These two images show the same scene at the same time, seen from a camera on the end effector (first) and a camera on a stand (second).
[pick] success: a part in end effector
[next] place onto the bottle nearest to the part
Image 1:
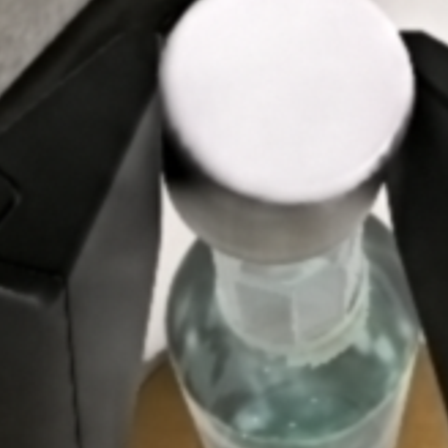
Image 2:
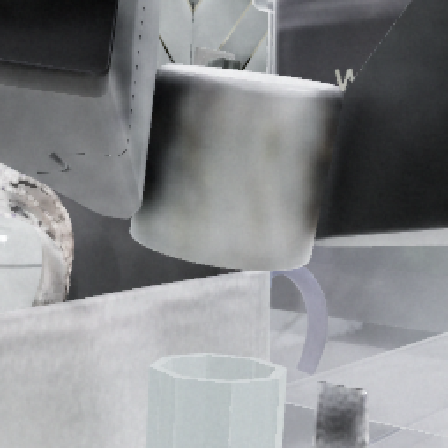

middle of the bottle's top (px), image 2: [218, 367]
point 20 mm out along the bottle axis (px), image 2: [226, 214]
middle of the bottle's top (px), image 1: [285, 225]
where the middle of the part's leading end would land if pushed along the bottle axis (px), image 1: [278, 225]
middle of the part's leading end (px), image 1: [272, 159]
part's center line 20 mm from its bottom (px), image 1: [286, 82]
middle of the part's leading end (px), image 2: [218, 244]
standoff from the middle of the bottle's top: 16.1 mm
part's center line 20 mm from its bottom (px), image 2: [247, 84]
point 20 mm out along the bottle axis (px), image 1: [278, 140]
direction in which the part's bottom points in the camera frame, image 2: [-0.11, 0.93, 0.35]

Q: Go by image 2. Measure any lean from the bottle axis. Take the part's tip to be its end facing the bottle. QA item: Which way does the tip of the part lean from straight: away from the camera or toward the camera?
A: The tip leans 8.8° away from the camera.
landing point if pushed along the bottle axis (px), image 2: [212, 366]

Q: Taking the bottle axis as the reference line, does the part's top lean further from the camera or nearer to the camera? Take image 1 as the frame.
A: nearer
